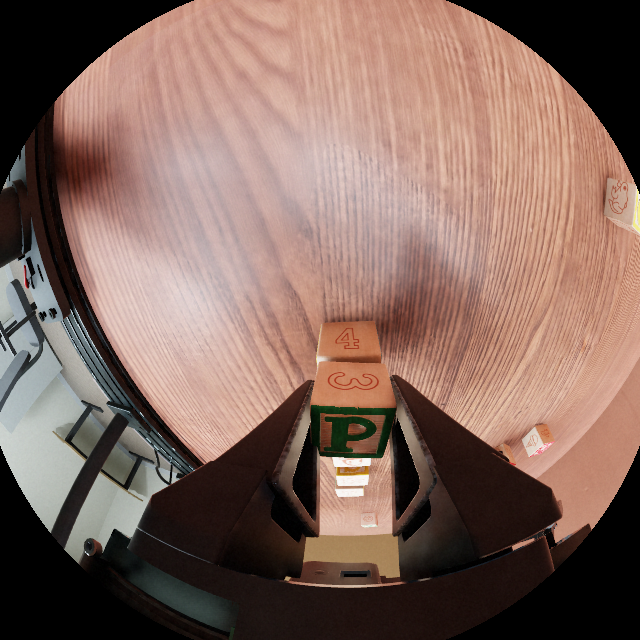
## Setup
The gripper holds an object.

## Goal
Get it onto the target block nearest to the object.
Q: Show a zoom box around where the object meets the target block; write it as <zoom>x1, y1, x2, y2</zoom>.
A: <zoom>270, 340, 410, 480</zoom>
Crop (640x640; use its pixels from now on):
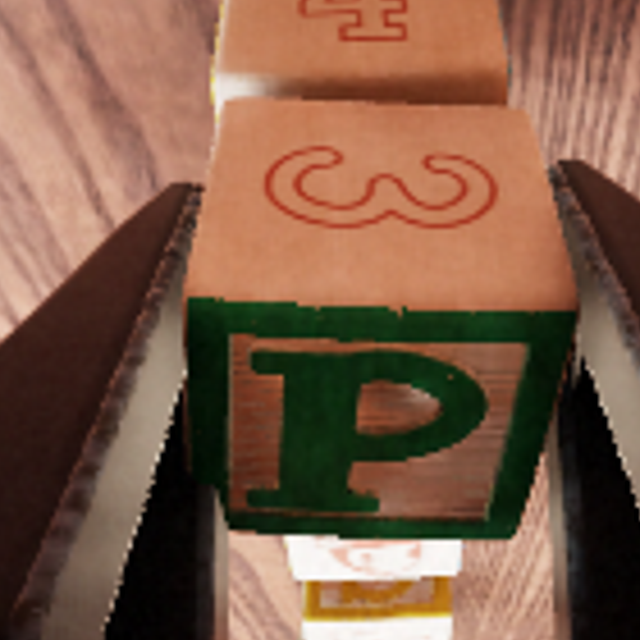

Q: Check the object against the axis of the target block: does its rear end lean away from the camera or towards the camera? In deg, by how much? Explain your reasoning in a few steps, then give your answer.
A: If it were straight, the object would be seen about 48° from end-on
It's seen about 37° from end-on
Its rear end leans 48 - 37 = 11° towards the camera, so its leading end points away from the camera
=> towards, 11°

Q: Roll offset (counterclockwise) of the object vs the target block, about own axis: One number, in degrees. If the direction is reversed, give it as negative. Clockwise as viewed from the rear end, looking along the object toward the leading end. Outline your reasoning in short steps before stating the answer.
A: Across its leading end, its midline runs from (220, 214) to (511, 225)
Matched to the target block, that would run from (221, 224) to (512, 215)
So it's rolled about 5° clockwise
=> -5

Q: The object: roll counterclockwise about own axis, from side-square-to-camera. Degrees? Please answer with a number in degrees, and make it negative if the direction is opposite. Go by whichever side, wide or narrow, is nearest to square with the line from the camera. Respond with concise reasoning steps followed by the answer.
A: Across its leading end, its midline runs from (220, 214) to (511, 225)
Square to the camera, that would run from (221, 224) to (512, 215)
So it's rolled about 5° clockwise
=> -5

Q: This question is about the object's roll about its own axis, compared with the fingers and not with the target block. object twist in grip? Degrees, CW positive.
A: +6°

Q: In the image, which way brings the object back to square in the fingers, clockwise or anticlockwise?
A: anticlockwise

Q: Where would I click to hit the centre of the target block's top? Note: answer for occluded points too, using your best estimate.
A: (364, 183)

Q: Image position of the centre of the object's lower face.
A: (366, 221)

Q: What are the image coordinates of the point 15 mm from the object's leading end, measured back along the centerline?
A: (368, 320)

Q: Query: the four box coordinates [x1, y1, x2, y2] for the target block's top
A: [207, 68, 514, 274]

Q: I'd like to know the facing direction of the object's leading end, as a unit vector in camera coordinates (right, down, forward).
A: [0.10, -0.36, 0.93]

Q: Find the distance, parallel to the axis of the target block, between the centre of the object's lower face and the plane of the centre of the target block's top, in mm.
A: 5.1 mm

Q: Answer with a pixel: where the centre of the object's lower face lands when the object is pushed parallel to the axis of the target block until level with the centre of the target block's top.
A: (366, 185)
